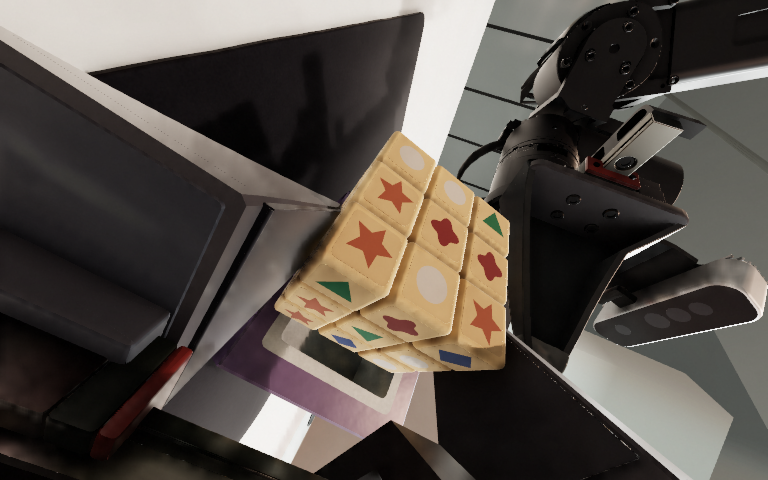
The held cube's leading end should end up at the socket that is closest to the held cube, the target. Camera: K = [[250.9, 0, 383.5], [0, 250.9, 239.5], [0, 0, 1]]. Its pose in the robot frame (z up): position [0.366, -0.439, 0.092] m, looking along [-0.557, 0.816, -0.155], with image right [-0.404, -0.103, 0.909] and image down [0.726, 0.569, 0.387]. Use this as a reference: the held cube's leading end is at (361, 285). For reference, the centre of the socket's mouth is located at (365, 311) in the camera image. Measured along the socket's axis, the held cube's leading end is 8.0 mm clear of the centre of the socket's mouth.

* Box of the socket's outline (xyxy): [278, 231, 423, 401]
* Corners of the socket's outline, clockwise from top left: (348, 231), (423, 293), (384, 401), (278, 338)
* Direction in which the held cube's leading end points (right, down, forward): [-0.50, 0.41, 0.76]
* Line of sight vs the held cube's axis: 30°
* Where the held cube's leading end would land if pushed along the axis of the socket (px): (353, 287)
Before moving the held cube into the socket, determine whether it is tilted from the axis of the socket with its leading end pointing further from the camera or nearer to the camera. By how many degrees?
4° further
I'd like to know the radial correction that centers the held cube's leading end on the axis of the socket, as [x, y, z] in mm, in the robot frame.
[6.4, 6.5, 10.1]
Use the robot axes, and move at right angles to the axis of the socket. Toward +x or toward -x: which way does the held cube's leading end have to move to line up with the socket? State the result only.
+x
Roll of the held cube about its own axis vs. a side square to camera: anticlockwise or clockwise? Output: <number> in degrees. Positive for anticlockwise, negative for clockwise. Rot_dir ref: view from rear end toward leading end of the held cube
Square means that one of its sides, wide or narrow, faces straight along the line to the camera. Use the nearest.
+29
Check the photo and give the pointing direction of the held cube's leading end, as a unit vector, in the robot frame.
[0.08, 0.91, -0.41]
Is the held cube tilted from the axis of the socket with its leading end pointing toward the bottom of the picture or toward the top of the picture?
Down
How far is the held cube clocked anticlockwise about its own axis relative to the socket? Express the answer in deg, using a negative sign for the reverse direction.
+2
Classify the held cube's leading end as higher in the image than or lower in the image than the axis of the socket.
Higher
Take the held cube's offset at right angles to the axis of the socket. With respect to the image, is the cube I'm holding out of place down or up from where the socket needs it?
up
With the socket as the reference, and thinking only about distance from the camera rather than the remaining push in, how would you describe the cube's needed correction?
Further from the camera
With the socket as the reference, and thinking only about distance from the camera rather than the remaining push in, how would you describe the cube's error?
Closer to the camera than the target
